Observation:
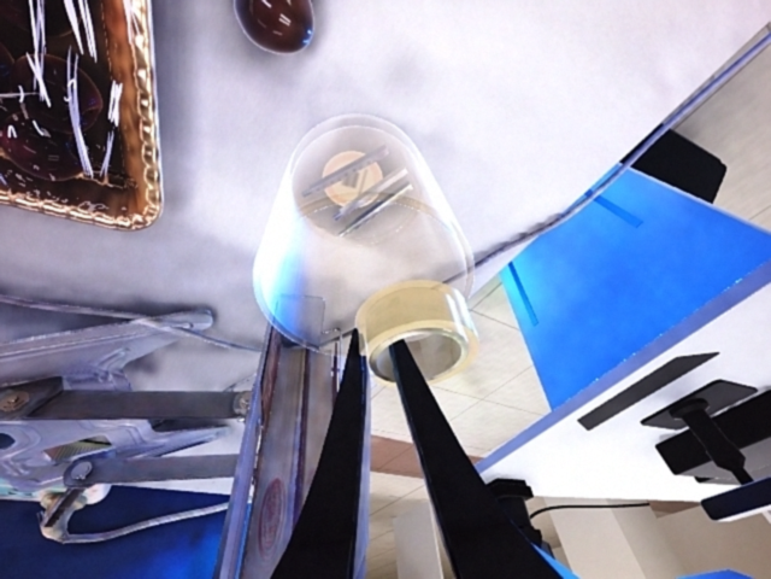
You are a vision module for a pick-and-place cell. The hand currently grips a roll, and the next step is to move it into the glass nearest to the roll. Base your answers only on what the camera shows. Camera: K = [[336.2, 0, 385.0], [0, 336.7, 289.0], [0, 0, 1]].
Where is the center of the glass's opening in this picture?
(367, 292)
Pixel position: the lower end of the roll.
(410, 319)
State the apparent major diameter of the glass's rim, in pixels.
207
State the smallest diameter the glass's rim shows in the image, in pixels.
151
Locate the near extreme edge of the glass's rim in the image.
(348, 200)
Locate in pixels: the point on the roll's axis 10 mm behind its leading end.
(415, 341)
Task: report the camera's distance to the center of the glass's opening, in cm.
12.3 cm
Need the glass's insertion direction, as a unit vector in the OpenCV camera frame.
[-0.09, -0.68, 0.73]
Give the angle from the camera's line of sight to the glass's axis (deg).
43
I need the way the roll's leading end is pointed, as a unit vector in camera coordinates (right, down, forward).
[-0.12, -0.72, 0.69]
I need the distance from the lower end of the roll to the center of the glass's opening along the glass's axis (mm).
7
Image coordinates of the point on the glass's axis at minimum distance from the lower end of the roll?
(368, 305)
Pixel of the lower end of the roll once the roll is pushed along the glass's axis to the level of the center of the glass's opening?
(407, 305)
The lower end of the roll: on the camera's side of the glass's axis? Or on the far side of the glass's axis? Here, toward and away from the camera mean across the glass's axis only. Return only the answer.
far side
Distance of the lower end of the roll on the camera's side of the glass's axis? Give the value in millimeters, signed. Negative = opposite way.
-10
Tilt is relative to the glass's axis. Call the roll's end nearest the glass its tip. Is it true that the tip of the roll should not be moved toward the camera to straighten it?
Yes
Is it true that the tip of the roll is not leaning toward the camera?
No
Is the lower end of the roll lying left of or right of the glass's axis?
right
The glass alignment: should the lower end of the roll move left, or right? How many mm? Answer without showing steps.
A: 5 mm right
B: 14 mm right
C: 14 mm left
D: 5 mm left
C
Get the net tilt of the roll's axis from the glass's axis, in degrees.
4
